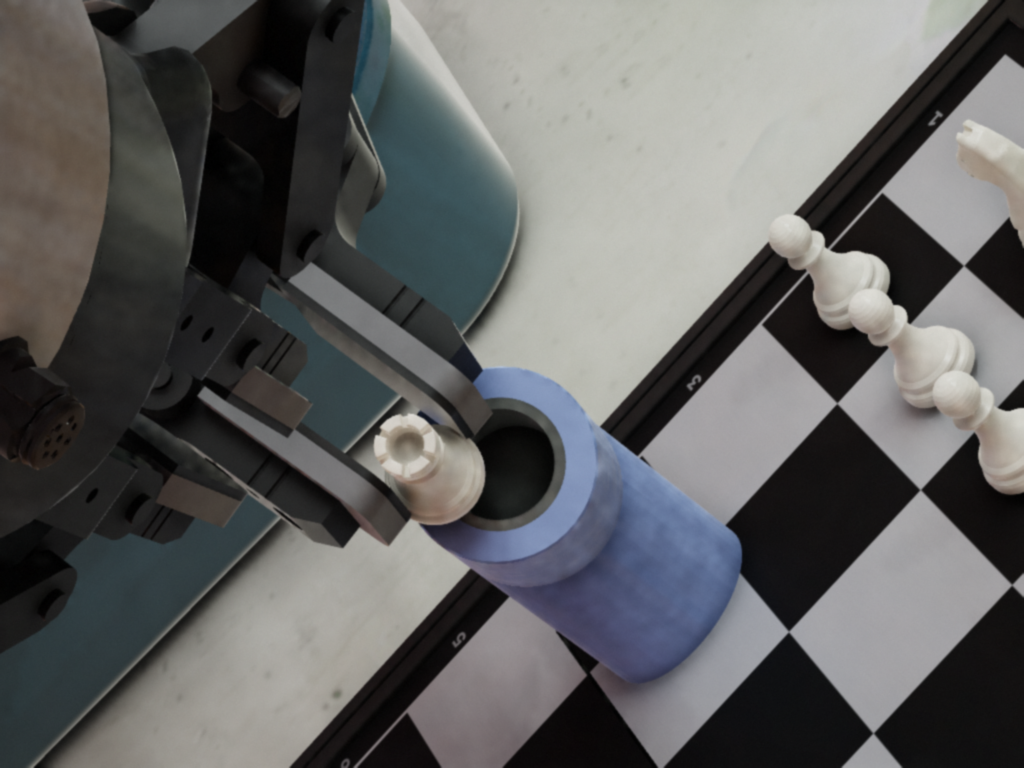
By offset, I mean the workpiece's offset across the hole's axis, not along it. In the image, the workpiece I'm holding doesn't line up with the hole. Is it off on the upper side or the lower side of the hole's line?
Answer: lower
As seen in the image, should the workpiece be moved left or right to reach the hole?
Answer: Right
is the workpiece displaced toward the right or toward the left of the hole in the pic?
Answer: toward the left
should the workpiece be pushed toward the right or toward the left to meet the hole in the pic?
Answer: toward the right
